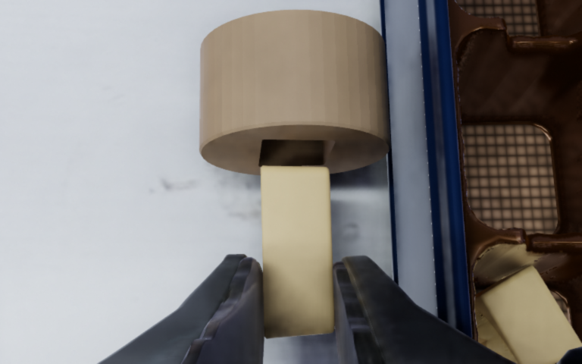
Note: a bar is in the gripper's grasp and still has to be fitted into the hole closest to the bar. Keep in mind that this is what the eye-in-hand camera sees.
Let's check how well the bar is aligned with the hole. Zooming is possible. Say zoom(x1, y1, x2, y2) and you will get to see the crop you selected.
zoom(200, 104, 460, 364)
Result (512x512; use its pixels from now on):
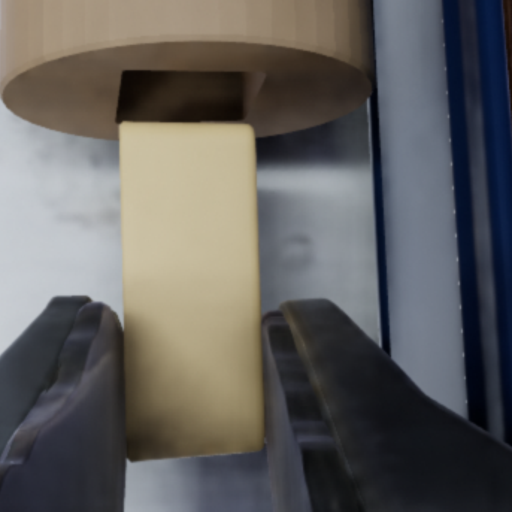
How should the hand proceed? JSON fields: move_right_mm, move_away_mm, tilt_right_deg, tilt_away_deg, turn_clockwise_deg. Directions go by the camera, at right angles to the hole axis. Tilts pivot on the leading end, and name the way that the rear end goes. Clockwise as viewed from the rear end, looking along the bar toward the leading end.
{"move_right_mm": 0.2, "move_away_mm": -2.1, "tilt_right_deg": -1, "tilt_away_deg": -7, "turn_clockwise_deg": 4}
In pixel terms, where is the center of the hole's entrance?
(186, 98)
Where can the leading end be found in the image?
(185, 129)
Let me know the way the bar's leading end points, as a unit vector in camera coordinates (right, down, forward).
[-0.03, -0.99, 0.11]
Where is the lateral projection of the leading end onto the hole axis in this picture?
(187, 125)
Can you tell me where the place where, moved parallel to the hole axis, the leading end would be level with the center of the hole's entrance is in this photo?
(185, 103)
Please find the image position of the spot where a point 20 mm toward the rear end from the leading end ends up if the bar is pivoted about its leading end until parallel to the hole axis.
(189, 306)
